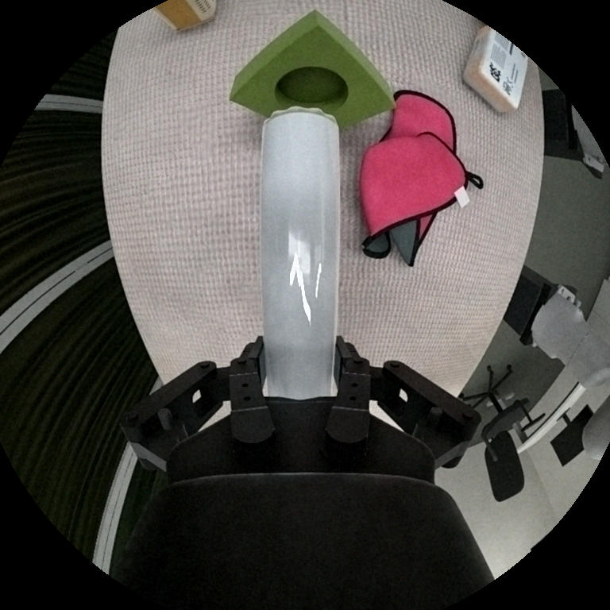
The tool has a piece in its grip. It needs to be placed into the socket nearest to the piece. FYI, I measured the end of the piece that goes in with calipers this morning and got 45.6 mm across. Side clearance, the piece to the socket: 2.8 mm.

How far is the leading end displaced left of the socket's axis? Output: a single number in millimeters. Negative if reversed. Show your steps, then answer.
Leading end at (300, 124), socket at (311, 93)
Gap along the axis ≈ 37.1 mm
Pushed straight in, it lands at (300, 90)
Its miss has a component of 10.9 px left
Scale that way ≈ 1.46 px/mm
Offset = 10.9 / 1.46 = 7.5 mm
Answer: 7.5
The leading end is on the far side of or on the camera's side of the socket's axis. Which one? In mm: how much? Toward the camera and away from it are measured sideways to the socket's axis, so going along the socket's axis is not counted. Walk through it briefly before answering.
Leading end at (300, 124), socket at (311, 93)
Gap along the axis ≈ 37.1 mm
Pushed straight in, it lands at (300, 90)
Its miss has a component of 3.0 px towards the camera
Scale that way ≈ 0.99 px/mm
Offset = 3.0 / 0.99 = 3.0 mm
Answer: 3.0 mm to the camera's side
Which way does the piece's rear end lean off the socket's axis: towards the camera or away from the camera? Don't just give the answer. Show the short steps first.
Leading end at (300, 124)
50 mm back along its center line: (300, 199)
If it were straight, that would be at (300, 192)
The difference has a component of 9.1 px away from the camera
At about 0.77 px/mm, that's 9.1 / 0.77 = 11.8 mm
Its rear end leans asin(11.8 / 50) = 14° that way, so its leading end points towards the camera
Answer: away
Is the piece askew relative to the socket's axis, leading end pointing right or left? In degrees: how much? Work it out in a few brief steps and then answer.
Leading end at (300, 124)
50 mm back along its center line: (300, 199)
If it were straight, that would be at (300, 192)
The difference has a component of 1.6 px left
At about 1.82 px/mm, that's 1.6 / 1.82 = 0.9 mm
Its rear end leans asin(0.9 / 50) = 1° that way, so its leading end points right
Answer: 1° right
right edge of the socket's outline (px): (348, 95)
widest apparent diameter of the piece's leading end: 72 px
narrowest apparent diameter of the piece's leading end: 33 px
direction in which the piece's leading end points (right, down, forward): [0.00, -0.97, -0.26]
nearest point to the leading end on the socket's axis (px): (312, 127)
